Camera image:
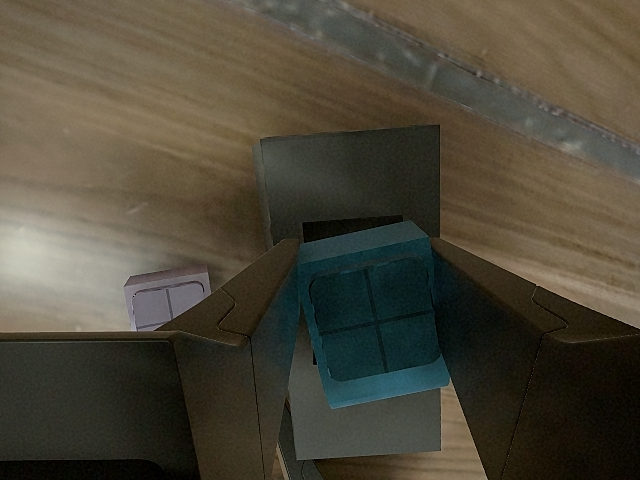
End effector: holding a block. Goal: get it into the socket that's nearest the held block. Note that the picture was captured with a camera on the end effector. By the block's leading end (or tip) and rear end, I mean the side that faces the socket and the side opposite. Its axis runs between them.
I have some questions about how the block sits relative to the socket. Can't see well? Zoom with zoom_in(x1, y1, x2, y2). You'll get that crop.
zoom_in(200, 120, 520, 440)
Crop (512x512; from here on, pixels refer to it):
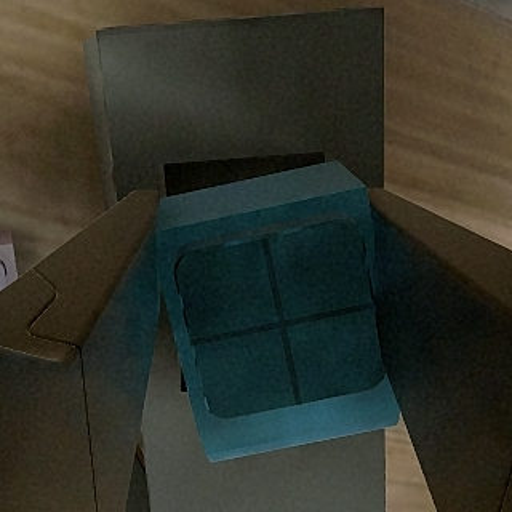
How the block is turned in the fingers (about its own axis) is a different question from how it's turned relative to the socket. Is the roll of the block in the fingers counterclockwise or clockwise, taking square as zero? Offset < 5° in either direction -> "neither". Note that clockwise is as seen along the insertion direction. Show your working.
Across its leading end, its midline runs from x=185, y=325 to x=360, y=289
Square in the fingers, that would run from x=182, y=308 to x=361, y=306
So it's rolled about 12° counterclockwise
=> counterclockwise
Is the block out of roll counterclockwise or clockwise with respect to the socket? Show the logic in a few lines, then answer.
Across its leading end, its midline runs from x=185, y=325 to x=360, y=289
Matched to the socket, that would run from x=183, y=314 to x=361, y=300
So it's rolled about 8° counterclockwise
=> counterclockwise
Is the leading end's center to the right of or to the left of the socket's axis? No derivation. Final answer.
right
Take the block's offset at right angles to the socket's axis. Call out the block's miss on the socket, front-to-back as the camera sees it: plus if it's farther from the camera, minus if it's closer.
-2.9 mm
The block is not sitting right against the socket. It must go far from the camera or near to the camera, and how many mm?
Far from the camera, by 2.9 mm.
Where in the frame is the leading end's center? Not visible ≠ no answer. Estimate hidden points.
x=272, y=307
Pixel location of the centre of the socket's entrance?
x=254, y=277
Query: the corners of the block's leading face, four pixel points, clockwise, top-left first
x=154, y=199, x=337, y=159, x=380, y=407, x=213, y=441
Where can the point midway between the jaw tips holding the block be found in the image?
x=242, y=220
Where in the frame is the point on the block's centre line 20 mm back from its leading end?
x=288, y=361
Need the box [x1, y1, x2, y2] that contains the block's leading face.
[154, 159, 380, 441]
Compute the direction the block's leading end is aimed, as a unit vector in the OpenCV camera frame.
[-0.01, -0.24, 0.97]
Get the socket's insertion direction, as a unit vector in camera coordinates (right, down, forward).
[0.00, -0.27, 0.96]
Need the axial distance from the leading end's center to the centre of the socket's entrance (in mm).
21.5 mm
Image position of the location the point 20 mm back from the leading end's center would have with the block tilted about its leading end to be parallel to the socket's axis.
x=287, y=365
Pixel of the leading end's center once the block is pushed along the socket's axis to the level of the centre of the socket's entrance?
x=260, y=262
